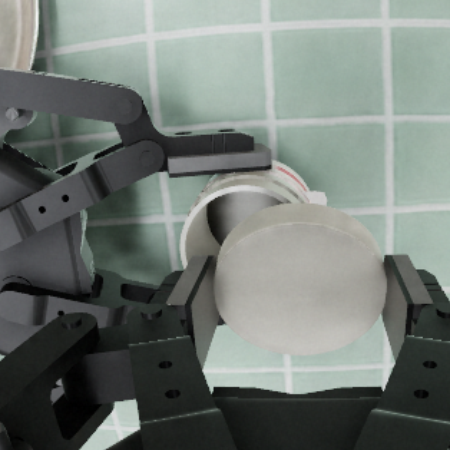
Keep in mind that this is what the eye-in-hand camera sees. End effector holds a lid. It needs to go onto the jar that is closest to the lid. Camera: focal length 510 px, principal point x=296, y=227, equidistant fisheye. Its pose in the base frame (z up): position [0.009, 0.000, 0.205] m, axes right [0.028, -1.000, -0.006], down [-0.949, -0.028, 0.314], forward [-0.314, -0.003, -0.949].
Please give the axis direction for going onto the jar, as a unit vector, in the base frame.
[0.00, 0.00, -1.00]
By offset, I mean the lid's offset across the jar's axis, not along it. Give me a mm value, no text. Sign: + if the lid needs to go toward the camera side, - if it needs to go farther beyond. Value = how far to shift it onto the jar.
1.1
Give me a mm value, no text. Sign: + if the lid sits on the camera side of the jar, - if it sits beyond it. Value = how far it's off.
-1.1
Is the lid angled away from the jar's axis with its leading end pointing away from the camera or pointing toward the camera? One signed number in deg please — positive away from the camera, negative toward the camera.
-15
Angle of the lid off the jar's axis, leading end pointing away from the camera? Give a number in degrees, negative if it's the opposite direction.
-15
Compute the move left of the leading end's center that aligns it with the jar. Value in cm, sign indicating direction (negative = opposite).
1.83
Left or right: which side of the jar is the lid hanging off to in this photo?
right
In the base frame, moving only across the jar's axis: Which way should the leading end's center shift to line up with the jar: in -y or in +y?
+y
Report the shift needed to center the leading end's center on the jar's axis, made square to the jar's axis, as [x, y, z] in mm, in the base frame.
[3.1, 18.0, 0.0]
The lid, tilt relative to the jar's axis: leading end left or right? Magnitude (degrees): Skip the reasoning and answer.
Left, 2°
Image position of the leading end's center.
x=300, y=273
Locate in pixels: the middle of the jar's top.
x=246, y=252
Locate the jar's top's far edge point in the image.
x=240, y=312
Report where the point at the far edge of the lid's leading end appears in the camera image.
x=289, y=331
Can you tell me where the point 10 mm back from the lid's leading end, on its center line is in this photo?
x=300, y=294
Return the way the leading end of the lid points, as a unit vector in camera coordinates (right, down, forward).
[0.01, -0.55, 0.83]
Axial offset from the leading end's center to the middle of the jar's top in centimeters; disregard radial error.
0.98 cm
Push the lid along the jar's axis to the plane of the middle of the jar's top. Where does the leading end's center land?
x=300, y=262
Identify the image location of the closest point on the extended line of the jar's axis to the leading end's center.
x=243, y=263
